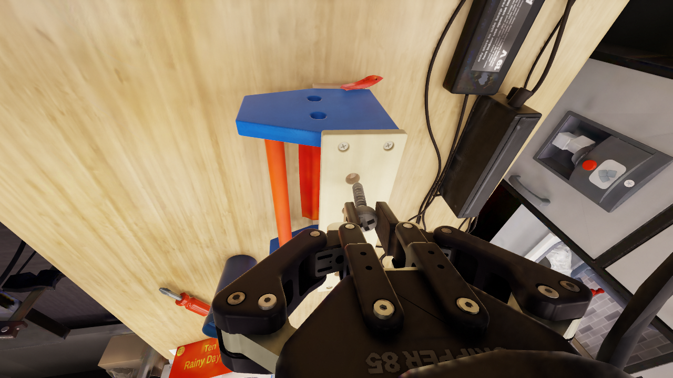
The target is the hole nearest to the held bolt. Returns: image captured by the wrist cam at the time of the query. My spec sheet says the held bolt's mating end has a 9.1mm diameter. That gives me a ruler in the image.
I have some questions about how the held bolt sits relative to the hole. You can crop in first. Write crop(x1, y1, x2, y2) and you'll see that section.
crop(310, 130, 410, 230)
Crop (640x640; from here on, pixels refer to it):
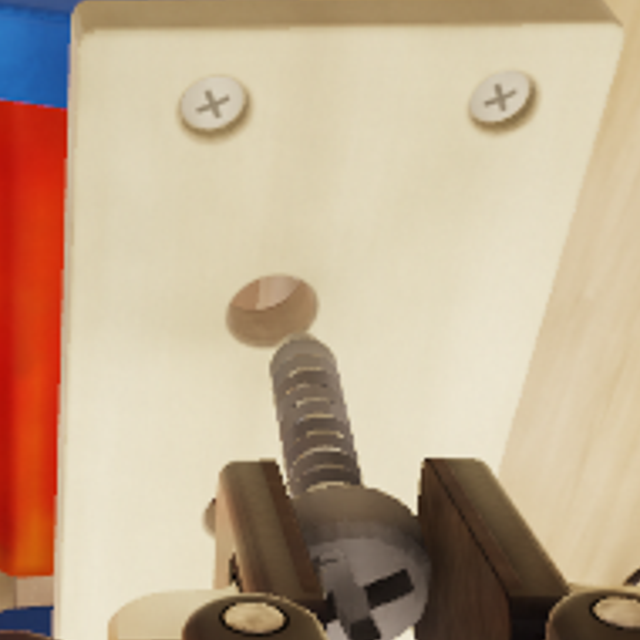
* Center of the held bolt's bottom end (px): [299, 349]
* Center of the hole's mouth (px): [272, 312]
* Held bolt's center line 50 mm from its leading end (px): [347, 600]
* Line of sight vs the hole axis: 40.9 degrees
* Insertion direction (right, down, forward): [-0.16, -0.65, 0.74]
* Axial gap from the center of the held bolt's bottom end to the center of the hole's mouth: 6.6 mm
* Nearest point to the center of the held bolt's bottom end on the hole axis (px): [282, 343]
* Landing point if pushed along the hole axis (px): [289, 318]
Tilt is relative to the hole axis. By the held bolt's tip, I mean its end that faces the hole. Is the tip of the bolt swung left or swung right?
It's swung right.
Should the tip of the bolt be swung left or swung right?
It should be swung left.
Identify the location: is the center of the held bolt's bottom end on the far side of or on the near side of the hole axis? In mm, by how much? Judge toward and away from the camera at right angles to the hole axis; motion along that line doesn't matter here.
Far side, 2.0 mm
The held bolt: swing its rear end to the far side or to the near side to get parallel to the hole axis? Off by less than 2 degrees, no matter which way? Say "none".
Far side
